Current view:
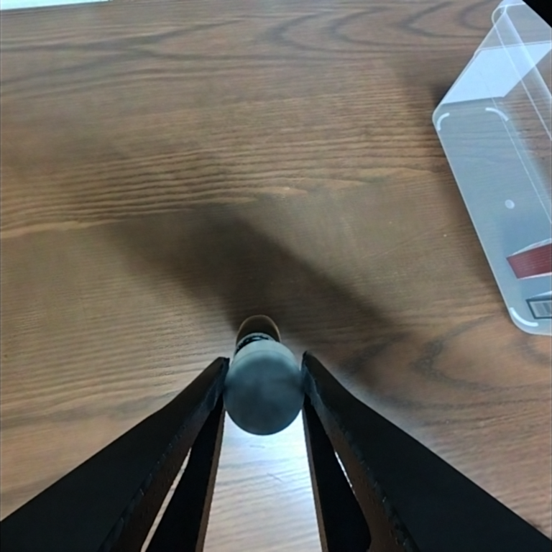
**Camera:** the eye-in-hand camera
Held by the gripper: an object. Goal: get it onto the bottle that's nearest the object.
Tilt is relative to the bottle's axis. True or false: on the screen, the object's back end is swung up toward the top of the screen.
False

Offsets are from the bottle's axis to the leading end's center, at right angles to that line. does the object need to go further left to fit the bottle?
yes

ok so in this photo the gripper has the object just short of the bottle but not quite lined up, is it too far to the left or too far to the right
too far to the right
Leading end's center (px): (264, 376)
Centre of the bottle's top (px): (256, 362)
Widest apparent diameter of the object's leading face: 74 px
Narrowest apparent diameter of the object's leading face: 71 px
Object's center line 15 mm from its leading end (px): (264, 392)
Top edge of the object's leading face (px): (264, 339)
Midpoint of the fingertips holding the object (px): (264, 366)
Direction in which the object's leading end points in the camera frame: [-0.04, 0.09, 1.00]

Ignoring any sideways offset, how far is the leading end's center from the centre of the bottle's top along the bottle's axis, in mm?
Hard to tell from nearly end-on: probably 18 to 32 mm. A side view would settle it.
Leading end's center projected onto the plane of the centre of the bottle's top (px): (265, 362)
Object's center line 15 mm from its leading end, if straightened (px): (263, 387)
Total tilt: 7°
